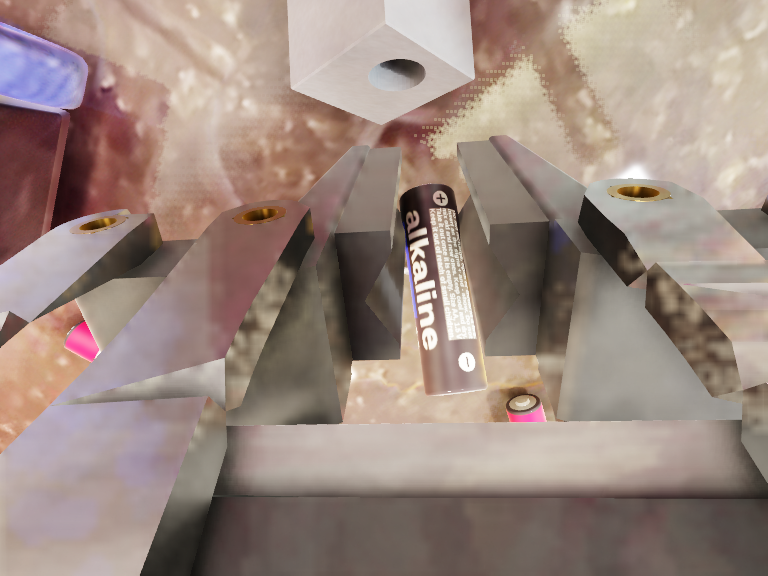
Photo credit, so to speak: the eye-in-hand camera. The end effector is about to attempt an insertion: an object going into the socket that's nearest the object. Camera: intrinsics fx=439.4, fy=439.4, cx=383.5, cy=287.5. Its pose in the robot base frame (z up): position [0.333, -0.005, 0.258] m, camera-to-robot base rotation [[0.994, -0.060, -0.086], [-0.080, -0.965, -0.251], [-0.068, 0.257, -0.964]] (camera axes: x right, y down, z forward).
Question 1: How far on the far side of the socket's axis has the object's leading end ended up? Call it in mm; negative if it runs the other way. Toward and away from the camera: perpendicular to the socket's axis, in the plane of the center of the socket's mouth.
0.7

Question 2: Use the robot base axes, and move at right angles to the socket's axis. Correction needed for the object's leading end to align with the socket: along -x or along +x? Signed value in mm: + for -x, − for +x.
5.5

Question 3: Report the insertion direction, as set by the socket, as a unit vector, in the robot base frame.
[0.00, 0.95, -0.32]

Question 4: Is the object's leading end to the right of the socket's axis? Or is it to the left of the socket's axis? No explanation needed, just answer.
right

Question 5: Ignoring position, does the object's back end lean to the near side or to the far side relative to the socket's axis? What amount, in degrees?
10° to the near side

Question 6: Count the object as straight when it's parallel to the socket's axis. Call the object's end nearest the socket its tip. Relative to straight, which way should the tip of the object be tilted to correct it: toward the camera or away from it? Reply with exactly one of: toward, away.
toward

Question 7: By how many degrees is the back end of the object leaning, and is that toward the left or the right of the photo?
4°, toward the right.

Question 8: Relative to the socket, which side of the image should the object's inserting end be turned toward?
Right

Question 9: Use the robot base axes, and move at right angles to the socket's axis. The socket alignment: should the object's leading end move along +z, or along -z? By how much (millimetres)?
0.7 mm +z

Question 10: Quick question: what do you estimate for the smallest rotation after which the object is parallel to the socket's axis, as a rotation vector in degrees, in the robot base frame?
[10, -1, -4]
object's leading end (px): [425, 191]
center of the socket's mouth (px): [397, 76]
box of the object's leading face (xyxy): [399, 177, 452, 203]
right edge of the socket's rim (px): [425, 73]
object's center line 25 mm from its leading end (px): [440, 285]
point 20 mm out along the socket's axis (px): [401, 151]
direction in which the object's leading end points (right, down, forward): [-0.12, -0.96, 0.26]
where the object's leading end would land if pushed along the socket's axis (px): [418, 75]
